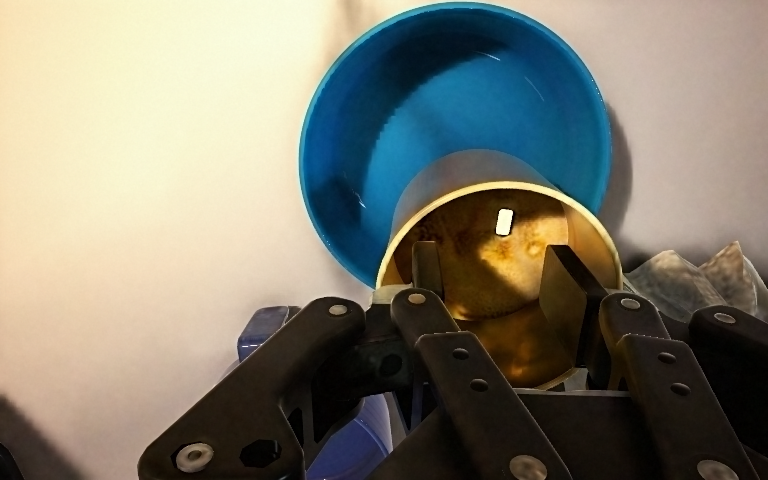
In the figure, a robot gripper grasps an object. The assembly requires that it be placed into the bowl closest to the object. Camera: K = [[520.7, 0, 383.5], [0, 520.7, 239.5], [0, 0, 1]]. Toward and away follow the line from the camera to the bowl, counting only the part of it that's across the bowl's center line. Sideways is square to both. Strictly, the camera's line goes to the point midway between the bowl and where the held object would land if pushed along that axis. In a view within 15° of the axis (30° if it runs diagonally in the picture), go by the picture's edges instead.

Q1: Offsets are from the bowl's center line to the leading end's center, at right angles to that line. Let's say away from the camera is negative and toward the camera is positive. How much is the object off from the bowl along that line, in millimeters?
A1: -24.5 mm
